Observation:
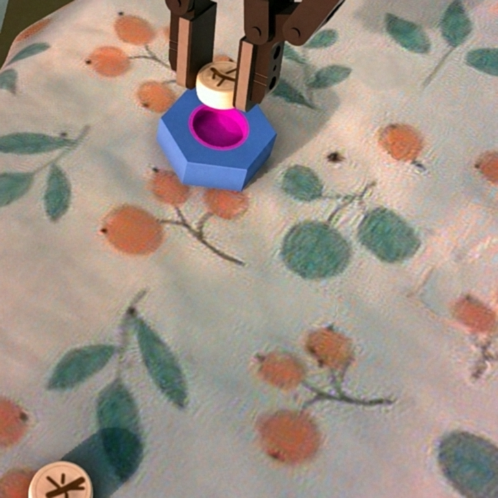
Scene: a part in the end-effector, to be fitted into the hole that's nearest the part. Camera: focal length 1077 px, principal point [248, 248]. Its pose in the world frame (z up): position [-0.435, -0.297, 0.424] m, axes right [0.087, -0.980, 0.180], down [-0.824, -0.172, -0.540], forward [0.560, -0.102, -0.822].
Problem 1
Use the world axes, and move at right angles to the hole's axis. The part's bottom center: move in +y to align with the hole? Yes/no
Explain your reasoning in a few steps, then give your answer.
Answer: Move right ≈ 1.9 mm, along [-0.08, -1.00, 0.00]
Move away from the camera ≈ 3.0 mm, along [1.00, -0.08, 0.00]
y: 1.9 × -1.0 + 3.0 × -0.08 = -2.1 mm
So: No

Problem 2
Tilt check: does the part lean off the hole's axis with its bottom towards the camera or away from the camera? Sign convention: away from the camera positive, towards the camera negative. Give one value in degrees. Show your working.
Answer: If it were straight, the part would be seen about 42° from end-on
It's seen about 51° from end-on
Its back end leans 51 - 42 = 9° away from the camera, so its bottom points towards the camera
So: -9

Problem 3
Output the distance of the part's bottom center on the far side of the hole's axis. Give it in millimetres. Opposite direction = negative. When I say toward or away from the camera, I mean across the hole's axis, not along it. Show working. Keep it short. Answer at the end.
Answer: Bottom at [223, 93], hole at [219, 125]
Gap along the axis ≈ 26.8 mm
Pushed straight in, it lands at [214, 129]
Its miss has a component of 4.7 px towards the camera
Scale that way ≈ 1.56 px/mm
Offset = 4.7 / 1.56 = 3.0 mm
So: -3.0

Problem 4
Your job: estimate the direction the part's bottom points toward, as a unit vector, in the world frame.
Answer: [-0.16, -0.14, -0.98]

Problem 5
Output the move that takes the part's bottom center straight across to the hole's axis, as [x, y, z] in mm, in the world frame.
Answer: [2.9, -2.1, 0.0]

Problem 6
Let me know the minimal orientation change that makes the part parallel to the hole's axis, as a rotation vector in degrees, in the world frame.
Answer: [8, -9, 0]

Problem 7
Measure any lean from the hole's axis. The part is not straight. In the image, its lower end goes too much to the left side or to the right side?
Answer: right

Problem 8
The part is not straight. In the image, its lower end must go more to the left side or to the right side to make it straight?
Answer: left

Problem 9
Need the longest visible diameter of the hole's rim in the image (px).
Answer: 53

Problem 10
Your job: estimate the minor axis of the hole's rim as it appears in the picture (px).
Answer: 41

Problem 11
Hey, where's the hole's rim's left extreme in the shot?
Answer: [193, 119]

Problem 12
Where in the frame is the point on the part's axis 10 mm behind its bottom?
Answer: [223, 76]

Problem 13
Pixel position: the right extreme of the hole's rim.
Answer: [244, 132]

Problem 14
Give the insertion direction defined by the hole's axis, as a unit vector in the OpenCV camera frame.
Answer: [-0.18, 0.54, 0.82]

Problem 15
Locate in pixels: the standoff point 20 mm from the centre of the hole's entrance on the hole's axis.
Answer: [225, 99]

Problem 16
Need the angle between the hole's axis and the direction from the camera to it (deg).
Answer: 41

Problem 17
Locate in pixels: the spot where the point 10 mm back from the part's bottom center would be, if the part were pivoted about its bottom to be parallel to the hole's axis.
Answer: [226, 79]

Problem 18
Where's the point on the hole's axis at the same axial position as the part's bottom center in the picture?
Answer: [228, 89]

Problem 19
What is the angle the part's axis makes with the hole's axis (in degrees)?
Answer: 12
